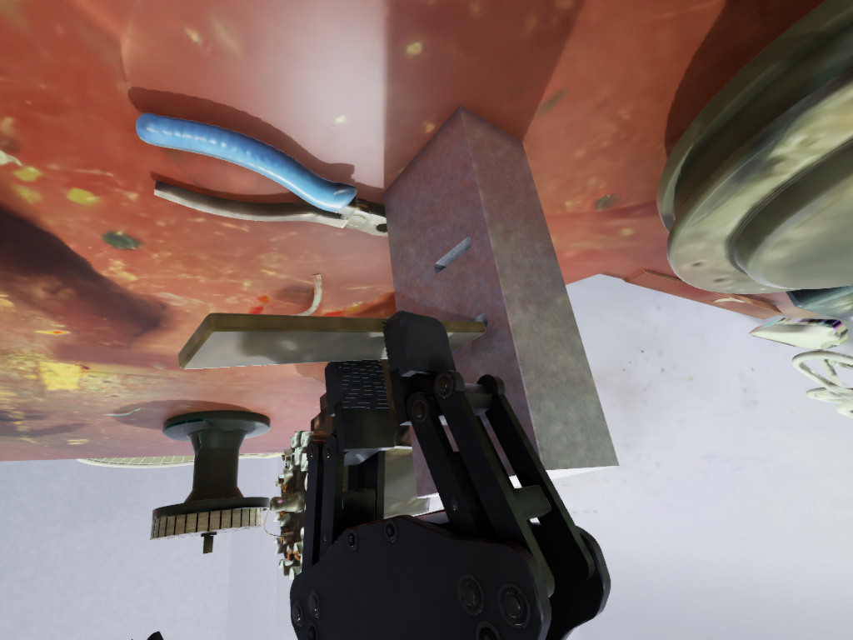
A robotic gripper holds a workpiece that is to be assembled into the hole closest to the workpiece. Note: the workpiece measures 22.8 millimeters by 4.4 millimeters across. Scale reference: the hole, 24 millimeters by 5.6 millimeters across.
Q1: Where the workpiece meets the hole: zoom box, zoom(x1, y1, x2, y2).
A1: zoom(190, 110, 540, 460)
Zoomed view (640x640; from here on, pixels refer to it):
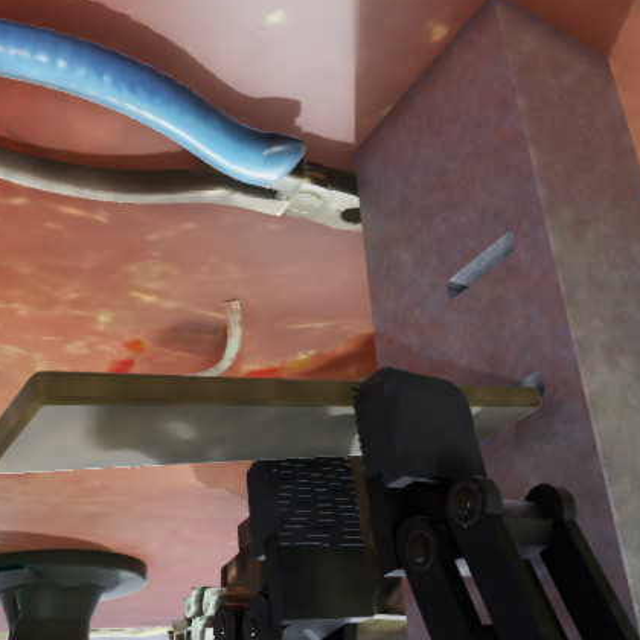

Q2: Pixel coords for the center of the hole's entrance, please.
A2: x=504, y=403

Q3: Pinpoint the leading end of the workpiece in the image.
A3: x=502, y=419

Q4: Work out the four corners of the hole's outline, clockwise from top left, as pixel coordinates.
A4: x=467, y=413, x=540, y=368, x=545, y=393, x=471, y=436

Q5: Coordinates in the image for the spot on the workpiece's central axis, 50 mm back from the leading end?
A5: x=306, y=421

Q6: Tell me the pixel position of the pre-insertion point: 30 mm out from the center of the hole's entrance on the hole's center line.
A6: x=388, y=381

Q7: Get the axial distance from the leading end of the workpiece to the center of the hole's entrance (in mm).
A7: 3 mm

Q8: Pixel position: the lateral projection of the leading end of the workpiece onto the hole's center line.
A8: x=493, y=401

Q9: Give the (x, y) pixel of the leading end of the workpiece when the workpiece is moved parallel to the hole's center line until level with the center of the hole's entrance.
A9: x=513, y=421

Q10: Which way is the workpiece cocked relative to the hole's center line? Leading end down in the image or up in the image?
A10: up

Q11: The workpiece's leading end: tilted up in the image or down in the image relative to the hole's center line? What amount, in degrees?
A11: up, 6.8°

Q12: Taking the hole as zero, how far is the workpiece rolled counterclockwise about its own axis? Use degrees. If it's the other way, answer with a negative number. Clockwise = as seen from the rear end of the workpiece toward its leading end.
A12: 2.9

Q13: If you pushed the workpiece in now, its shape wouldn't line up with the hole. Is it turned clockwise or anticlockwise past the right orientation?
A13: It's turned anticlockwise past it.

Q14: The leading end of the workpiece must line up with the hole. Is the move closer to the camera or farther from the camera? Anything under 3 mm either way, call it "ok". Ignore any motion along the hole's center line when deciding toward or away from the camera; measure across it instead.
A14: farther

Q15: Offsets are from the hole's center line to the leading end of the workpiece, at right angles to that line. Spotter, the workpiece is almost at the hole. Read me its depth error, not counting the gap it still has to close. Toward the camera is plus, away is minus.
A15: +4 mm

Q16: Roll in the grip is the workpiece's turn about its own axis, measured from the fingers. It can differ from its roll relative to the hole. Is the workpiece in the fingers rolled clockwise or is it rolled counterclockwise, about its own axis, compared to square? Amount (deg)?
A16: counterclockwise, 1.1°

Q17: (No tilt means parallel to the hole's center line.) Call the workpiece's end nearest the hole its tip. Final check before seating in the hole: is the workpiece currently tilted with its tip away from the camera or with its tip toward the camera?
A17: It is tilted with its tip 9.8° away from the camera.

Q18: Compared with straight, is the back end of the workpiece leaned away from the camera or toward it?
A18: Toward the camera

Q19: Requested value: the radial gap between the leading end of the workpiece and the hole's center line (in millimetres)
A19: 5 mm
